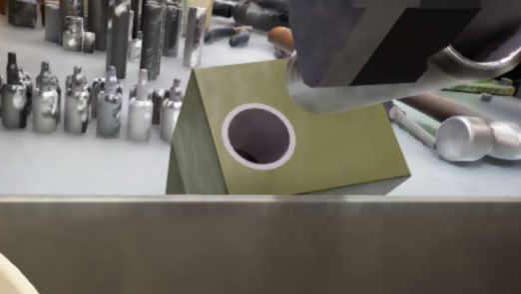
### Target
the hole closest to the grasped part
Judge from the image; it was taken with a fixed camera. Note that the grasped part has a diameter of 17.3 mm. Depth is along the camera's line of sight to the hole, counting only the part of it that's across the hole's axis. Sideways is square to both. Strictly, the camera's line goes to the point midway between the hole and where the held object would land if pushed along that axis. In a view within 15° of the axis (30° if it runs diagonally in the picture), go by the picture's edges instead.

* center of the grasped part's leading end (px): [320, 77]
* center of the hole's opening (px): [259, 135]
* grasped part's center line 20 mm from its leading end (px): [367, 58]
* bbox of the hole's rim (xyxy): [227, 108, 289, 164]
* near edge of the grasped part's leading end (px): [297, 107]
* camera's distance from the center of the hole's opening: 16.4 cm
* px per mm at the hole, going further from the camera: 2.8
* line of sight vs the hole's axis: 34 deg
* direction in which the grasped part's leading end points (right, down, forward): [-0.16, -0.08, 0.98]
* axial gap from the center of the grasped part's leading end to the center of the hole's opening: 41.4 mm
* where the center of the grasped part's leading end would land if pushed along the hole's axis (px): [264, 159]
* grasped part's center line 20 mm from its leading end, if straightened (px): [363, 14]
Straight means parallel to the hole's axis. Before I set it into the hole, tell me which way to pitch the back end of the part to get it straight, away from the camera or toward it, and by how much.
Away from the camera by 20°
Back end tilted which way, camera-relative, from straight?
Toward the camera.
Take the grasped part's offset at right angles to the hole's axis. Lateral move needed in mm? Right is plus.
-5.2 mm
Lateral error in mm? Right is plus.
5.2 mm
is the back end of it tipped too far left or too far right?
right
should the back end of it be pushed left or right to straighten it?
left
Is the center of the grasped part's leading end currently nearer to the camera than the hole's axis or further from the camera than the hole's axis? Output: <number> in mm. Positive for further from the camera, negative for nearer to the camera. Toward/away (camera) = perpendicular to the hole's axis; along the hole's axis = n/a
-5.9
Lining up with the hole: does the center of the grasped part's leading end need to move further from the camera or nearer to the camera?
further
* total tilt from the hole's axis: 25 deg
